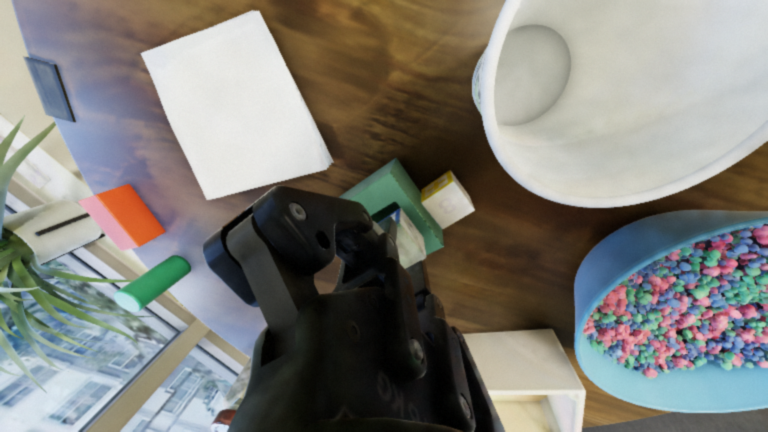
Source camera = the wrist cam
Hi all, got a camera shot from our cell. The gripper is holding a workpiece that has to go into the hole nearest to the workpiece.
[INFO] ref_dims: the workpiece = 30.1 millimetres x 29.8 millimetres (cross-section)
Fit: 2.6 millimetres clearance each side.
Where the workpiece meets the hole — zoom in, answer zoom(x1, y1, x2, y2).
zoom(350, 160, 480, 290)
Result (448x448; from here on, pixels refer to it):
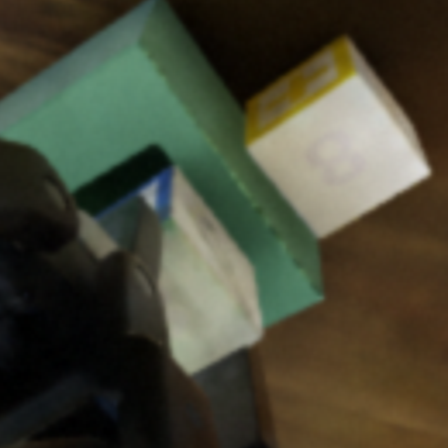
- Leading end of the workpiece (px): (159, 251)
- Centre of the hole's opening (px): (137, 239)
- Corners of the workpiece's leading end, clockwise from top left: (65, 236), (174, 161), (254, 267), (146, 334)
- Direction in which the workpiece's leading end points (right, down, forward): [0.09, -0.34, 0.94]
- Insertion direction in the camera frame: [0.15, -0.45, 0.88]
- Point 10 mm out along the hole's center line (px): (131, 263)
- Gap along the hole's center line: 3.2 mm
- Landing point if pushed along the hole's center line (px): (161, 244)
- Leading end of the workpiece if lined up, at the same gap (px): (136, 246)
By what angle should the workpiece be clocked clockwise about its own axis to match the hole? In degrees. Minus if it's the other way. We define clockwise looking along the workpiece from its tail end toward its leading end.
2
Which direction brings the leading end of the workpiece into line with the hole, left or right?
Left
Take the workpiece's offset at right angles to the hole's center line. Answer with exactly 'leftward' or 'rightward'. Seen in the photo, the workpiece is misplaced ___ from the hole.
rightward
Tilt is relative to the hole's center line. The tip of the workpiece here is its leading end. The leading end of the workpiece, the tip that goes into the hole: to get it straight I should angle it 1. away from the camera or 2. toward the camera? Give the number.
2
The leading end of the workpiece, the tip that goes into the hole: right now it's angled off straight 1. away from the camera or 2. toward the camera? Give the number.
1
